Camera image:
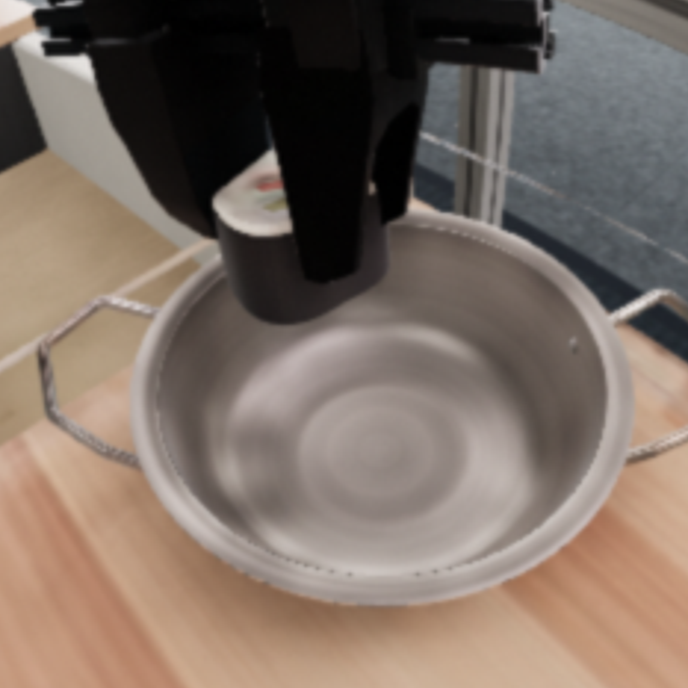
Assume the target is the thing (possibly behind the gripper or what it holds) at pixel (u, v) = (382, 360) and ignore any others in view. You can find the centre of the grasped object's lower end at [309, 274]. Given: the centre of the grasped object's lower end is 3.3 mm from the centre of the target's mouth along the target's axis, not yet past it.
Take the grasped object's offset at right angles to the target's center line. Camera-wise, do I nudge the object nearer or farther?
nearer
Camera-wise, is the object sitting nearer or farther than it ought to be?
farther
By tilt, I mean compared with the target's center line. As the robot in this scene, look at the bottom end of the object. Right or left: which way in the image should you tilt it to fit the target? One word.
left
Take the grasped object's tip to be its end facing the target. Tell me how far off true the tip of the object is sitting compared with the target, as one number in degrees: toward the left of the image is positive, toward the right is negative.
-2°
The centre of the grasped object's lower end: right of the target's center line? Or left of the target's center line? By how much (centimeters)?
left, 1.3 cm
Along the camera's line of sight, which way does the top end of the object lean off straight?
Away from the camera
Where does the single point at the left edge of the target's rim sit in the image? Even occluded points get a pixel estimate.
[156, 370]
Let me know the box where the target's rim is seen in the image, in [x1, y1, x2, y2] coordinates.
[156, 218, 606, 571]
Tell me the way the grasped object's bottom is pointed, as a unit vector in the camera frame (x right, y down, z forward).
[0.23, 0.76, 0.60]
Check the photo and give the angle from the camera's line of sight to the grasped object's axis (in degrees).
56°
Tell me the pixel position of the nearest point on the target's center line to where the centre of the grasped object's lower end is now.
[382, 348]
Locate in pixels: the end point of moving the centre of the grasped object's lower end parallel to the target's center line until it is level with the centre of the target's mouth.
[311, 286]
